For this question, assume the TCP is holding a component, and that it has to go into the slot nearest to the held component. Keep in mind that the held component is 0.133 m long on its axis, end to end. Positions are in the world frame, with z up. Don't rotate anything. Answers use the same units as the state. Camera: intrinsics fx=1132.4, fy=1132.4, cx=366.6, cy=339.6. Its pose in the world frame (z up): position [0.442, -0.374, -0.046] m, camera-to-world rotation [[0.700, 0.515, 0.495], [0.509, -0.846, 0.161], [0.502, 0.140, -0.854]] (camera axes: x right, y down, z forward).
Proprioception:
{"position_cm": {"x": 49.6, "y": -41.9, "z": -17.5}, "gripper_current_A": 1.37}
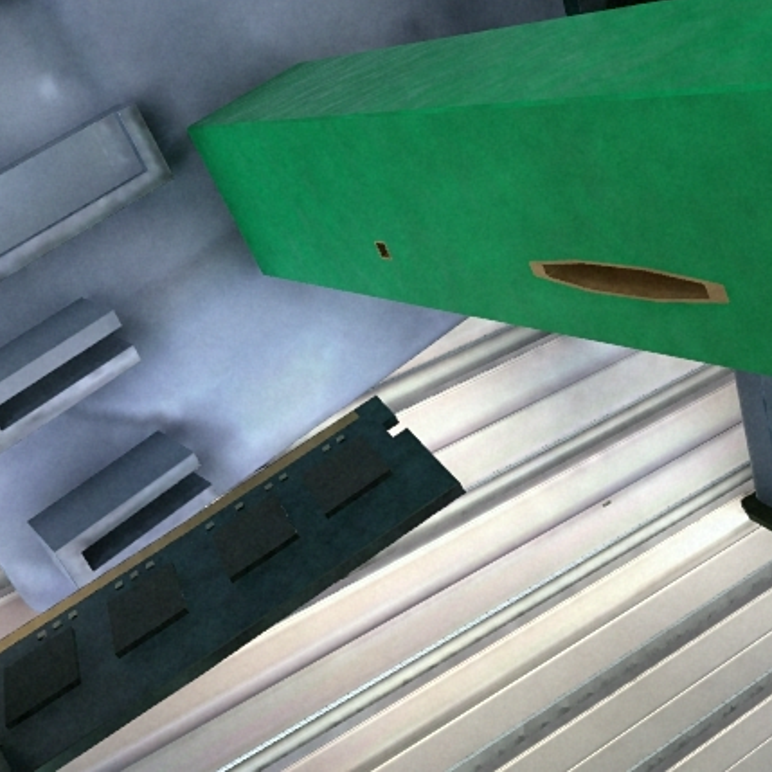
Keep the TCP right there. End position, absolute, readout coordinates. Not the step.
{"x": 49.6, "y": -41.9, "z": -17.5}
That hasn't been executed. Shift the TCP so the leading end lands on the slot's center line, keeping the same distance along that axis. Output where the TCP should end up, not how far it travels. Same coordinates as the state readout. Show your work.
Now at {"x": 49.6, "y": -41.9, "z": -17.5}
Move by {"x": 0.1, "y": 0.0, "z": -0.2}
x: 49.6 + 0.1 = 49.7
y: -41.9 + 0.0 = -41.9
z: -17.5 - 0.2 = -17.7
Answer: {"x": 49.7, "y": -41.9, "z": -17.7}
